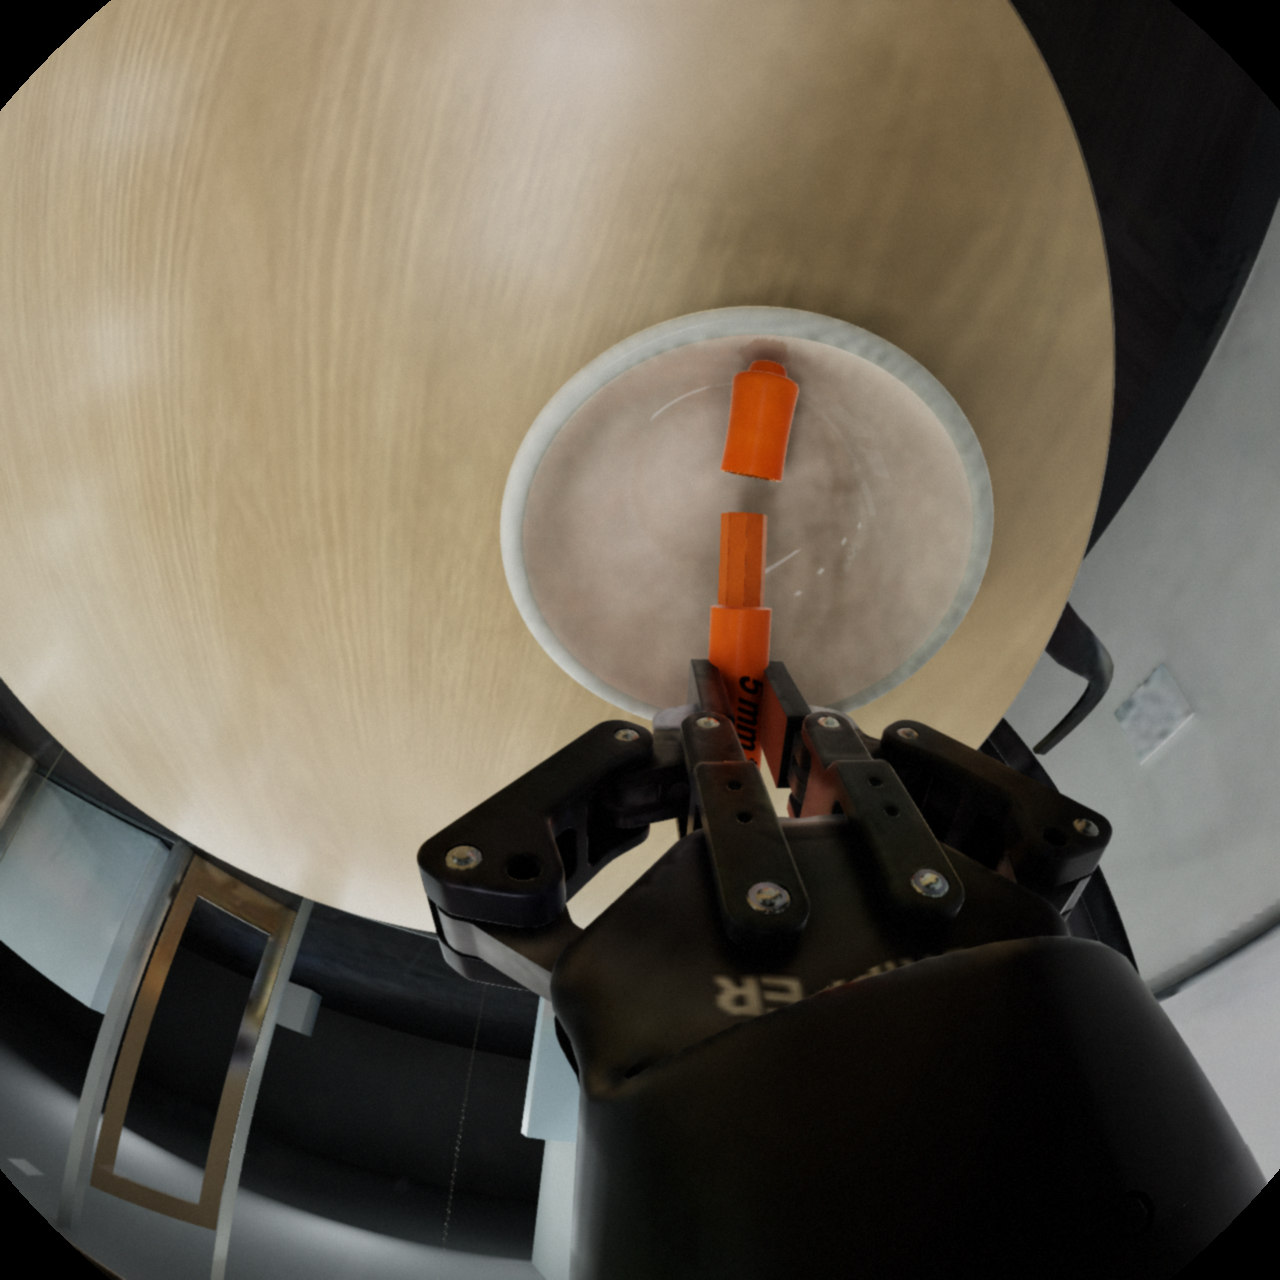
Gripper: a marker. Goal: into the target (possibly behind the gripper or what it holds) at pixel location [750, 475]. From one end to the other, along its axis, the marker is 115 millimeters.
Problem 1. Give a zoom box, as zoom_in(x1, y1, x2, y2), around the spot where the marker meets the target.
zoom_in(650, 430, 870, 650)
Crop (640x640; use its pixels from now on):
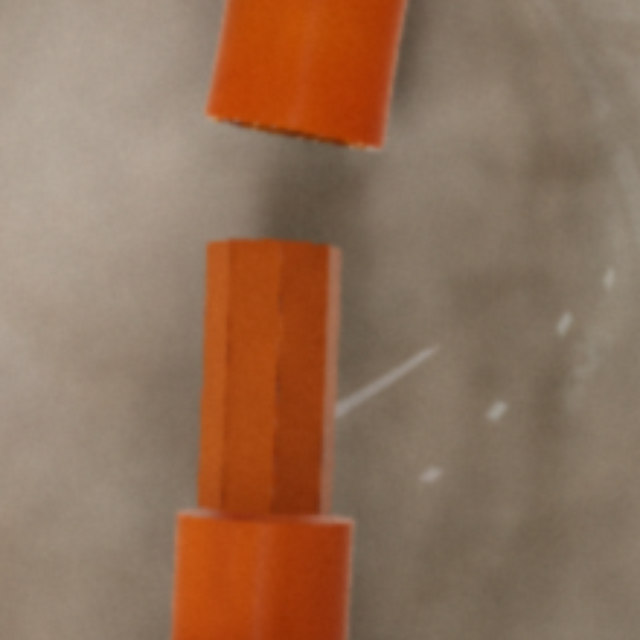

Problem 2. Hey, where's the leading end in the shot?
(274, 245)

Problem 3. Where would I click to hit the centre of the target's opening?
(293, 133)

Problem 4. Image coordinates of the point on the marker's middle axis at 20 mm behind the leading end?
(267, 445)

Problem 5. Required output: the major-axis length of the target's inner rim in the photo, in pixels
155

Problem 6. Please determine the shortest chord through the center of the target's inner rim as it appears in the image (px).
7

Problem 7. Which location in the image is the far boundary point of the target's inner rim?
(293, 136)

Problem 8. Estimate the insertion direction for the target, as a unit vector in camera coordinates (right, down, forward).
[0.15, -0.95, -0.27]

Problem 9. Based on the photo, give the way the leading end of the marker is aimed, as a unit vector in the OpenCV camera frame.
[0.03, -0.99, -0.14]

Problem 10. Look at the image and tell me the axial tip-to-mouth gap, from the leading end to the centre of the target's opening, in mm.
11.2

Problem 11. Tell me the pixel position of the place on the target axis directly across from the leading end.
(273, 247)

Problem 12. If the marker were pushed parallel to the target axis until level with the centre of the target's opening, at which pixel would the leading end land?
(293, 135)

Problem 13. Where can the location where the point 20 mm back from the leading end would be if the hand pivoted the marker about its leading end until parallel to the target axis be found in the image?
(238, 440)

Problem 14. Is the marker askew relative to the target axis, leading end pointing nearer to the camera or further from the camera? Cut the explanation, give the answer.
further

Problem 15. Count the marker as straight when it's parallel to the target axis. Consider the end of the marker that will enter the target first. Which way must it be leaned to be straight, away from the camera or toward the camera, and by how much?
Toward the camera, 7°

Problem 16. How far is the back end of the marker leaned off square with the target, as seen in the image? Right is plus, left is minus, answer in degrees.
9°

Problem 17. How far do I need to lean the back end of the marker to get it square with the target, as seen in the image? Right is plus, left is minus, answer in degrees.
-9°

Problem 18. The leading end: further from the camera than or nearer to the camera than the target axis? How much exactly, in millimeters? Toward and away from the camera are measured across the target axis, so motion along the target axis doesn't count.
Unclear from this view: probably between 10.0 mm nearer and 18.0 mm further. I'd look again from closer, or from another side.
